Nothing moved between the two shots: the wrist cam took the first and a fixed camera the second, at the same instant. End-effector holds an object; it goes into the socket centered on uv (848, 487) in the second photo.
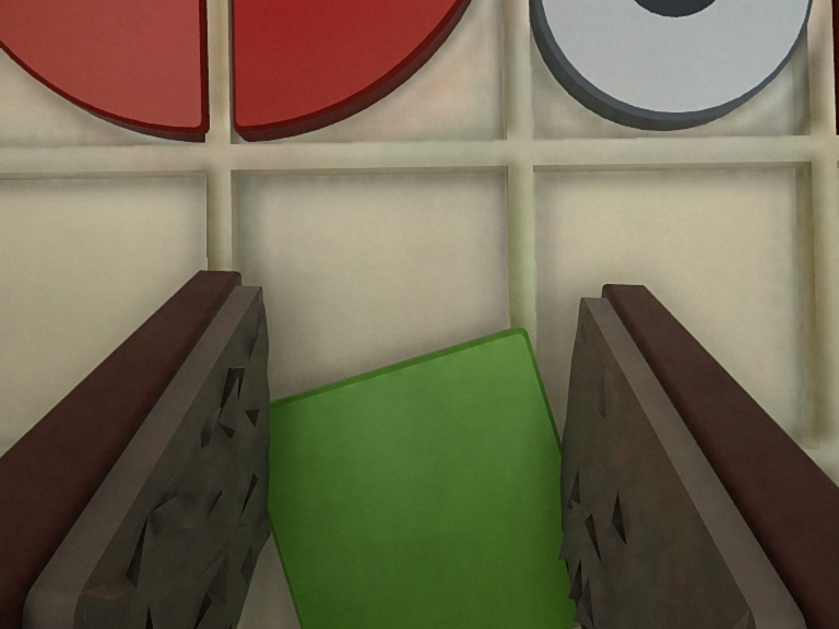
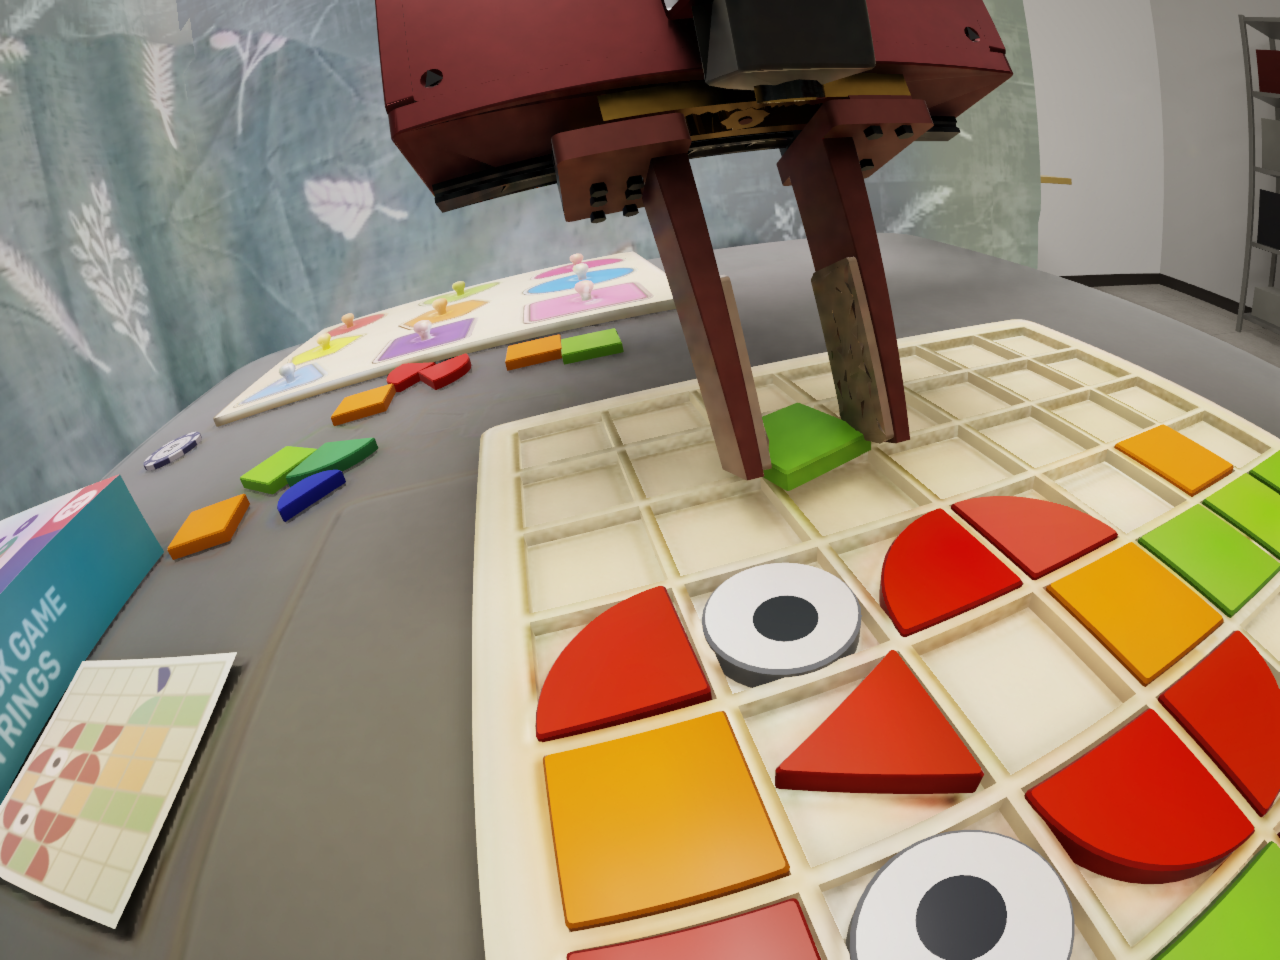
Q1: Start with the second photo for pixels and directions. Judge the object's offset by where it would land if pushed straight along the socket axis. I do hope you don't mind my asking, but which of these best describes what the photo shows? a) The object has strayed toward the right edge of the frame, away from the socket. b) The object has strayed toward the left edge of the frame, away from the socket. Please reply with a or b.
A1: b

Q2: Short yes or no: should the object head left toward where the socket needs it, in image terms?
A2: No

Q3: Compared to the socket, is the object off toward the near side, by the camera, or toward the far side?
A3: Toward the far side, 13.8 mm.

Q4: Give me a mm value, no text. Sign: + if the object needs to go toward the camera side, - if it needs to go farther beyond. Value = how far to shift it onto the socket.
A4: 13.8

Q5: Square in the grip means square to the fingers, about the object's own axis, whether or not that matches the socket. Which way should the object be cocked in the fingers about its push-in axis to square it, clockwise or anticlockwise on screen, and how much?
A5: clockwise, 19°

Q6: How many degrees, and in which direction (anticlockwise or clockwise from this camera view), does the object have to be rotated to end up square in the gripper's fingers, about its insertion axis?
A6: 19°, clockwise

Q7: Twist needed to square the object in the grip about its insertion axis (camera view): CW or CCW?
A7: CW

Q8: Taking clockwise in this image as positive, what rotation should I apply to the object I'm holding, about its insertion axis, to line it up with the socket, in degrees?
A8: +16°

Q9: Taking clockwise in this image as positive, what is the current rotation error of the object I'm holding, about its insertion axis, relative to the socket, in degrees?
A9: -16°

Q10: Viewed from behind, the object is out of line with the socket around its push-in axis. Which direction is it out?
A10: Counterclockwise
